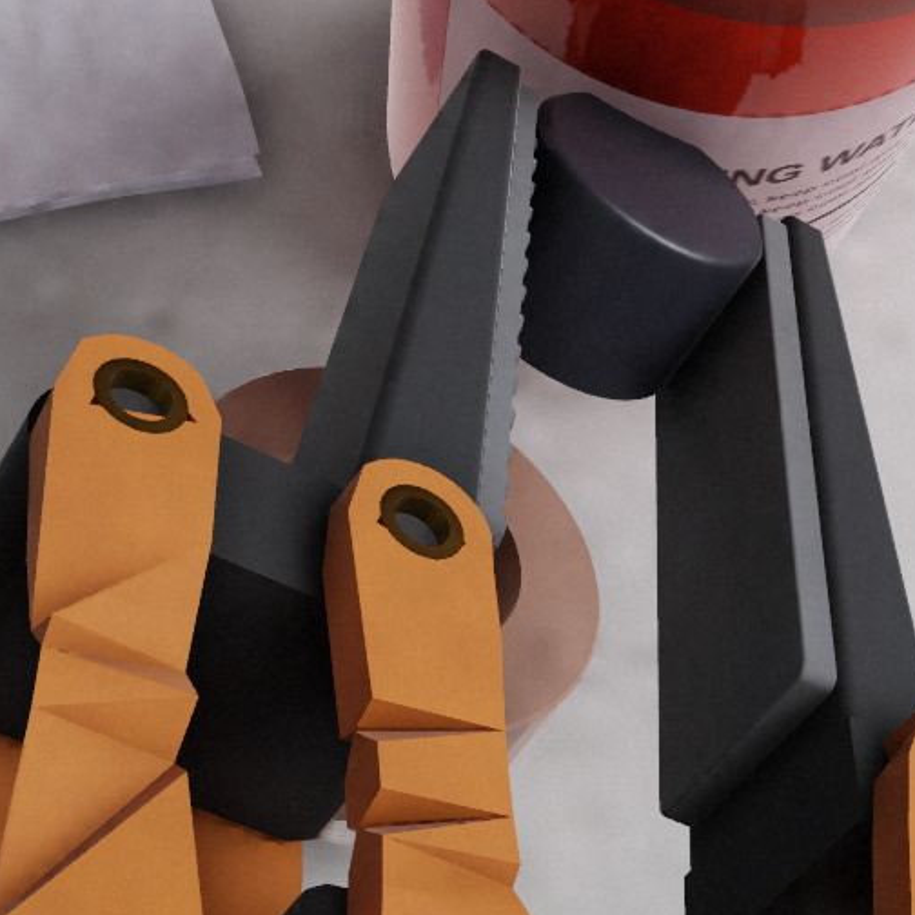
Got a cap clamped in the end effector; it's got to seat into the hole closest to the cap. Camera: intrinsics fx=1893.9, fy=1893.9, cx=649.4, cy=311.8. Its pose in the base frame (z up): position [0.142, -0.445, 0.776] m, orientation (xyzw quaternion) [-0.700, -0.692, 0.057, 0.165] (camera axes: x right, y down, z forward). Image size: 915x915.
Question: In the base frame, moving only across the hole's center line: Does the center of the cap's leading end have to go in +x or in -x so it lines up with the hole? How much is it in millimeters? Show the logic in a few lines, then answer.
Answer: Move right ≈ -0.9 mm, along [0.54, 0.83, -0.09]
Move away from the camera ≈ -4.4 mm, along [-0.70, 0.39, -0.59]
x: -0.9 × 0.54 + -4.4 × -0.7 = 2.6 mm
Answer: 2.6 mm +x

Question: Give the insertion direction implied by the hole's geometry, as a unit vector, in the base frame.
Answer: [0.46, -0.39, -0.80]

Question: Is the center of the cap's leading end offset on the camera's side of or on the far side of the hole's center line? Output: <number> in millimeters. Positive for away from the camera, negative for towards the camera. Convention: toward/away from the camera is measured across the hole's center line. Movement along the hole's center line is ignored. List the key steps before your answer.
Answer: Leading end at (559, 311), hole at (398, 536)
Gap along the axis ≈ 33.5 mm
Pushed straight in, it lands at (420, 517)
Its miss has a component of 27.6 px away from the camera
Scale that way ≈ 6.26 px/mm
Offset = 27.6 / 6.26 = 4.4 mm
Answer: 4.4

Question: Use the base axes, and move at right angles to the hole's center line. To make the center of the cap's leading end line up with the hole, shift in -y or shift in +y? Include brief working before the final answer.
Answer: Move right ≈ -0.9 mm, along [0.54, 0.83, -0.09]
Move away from the camera ≈ -4.4 mm, along [-0.70, 0.39, -0.59]
y: -0.9 × 0.83 + -4.4 × 0.39 = -2.5 mm
Answer: -y

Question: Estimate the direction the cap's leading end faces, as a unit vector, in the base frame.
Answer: [0.54, -0.46, -0.71]

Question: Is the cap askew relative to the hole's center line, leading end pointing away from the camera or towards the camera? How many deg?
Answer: 8 deg towards

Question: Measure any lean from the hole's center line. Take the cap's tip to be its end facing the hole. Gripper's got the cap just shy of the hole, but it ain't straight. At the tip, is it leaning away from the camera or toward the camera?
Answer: Toward
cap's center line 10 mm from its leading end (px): (611, 238)
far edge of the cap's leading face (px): (589, 265)
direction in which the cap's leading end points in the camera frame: [-0.54, 0.73, 0.43]
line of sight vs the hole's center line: 47 deg
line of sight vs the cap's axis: 63 deg
